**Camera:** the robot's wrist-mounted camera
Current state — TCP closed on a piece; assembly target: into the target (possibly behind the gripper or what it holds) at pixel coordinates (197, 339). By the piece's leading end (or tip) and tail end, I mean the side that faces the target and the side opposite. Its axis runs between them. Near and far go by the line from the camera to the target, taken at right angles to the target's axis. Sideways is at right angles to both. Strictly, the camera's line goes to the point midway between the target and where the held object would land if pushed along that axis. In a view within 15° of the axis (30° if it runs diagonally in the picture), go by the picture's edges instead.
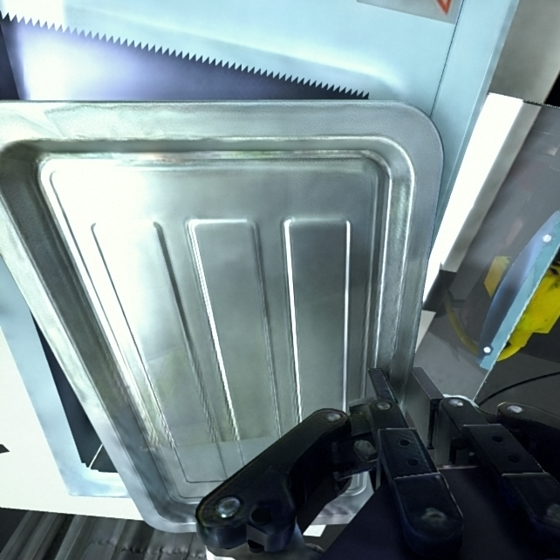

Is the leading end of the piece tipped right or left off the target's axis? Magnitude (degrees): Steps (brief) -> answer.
Leading end at (251, 378)
10 mm back along its center line: (248, 392)
If it were straight, that would be at (248, 393)
The difference has a component of 0.0 px left
At about 2.18 px/mm, that's 0.0 / 2.18 = 0.0 mm
Its tail end leans asin(0.0 / 10) = 0° that way
Answer: 0°
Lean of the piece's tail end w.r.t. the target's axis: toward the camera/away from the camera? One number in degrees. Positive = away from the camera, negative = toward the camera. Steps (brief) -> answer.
Leading end at (251, 378)
10 mm back along its center line: (248, 392)
If it were straight, that would be at (248, 393)
The difference has a component of 0.3 px toward the camera
At about 1.56 px/mm, that's 0.3 / 1.56 = 0.2 mm
Its tail end leans asin(0.2 / 10) = 1° that way, so its leading end points away from the camera
Answer: -1
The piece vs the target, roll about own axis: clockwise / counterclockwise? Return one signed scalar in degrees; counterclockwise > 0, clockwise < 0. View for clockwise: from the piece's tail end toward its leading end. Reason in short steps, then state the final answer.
Across its leading end, its midline runs from (121, 383) to (377, 374)
Matched to the target, that would run from (115, 365) to (373, 390)
So it's rolled about 10° counterclockwise
Answer: 10
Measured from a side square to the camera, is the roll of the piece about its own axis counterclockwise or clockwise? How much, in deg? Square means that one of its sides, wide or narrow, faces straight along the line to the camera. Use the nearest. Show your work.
Across its leading end, its midline runs from (121, 383) to (377, 374)
Square to the camera, that would run from (114, 355) to (370, 398)
So it's rolled about 15° counterclockwise
Answer: counterclockwise, 15°
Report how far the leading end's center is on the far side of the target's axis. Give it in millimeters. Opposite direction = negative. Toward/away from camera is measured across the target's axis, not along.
10.3
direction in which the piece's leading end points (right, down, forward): [-0.06, -0.56, 0.82]
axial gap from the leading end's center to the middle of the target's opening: 5.6 mm
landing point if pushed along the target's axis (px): (252, 371)
